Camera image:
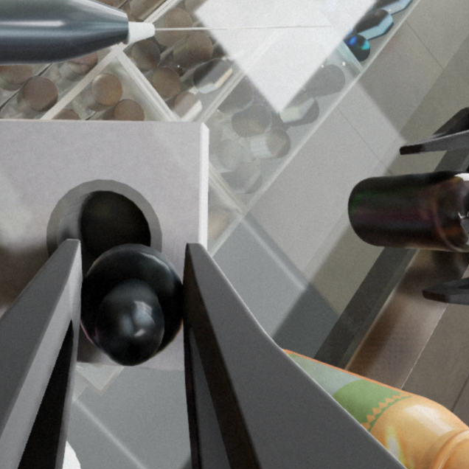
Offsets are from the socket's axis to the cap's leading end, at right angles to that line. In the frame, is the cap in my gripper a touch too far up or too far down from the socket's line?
down
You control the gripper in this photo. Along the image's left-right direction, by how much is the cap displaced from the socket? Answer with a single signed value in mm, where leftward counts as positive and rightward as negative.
-7.8 mm
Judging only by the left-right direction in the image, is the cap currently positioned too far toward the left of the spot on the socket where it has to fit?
No
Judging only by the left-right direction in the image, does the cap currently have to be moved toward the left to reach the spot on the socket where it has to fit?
Yes
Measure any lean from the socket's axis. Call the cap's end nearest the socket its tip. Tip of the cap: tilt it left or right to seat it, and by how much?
Right by 9°
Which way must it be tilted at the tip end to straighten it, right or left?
right
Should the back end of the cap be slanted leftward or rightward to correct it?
It should be slanted leftward.
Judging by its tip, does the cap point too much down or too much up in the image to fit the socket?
down
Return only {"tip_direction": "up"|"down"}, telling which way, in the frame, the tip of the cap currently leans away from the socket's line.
{"tip_direction": "down"}
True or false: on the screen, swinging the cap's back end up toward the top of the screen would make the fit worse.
True
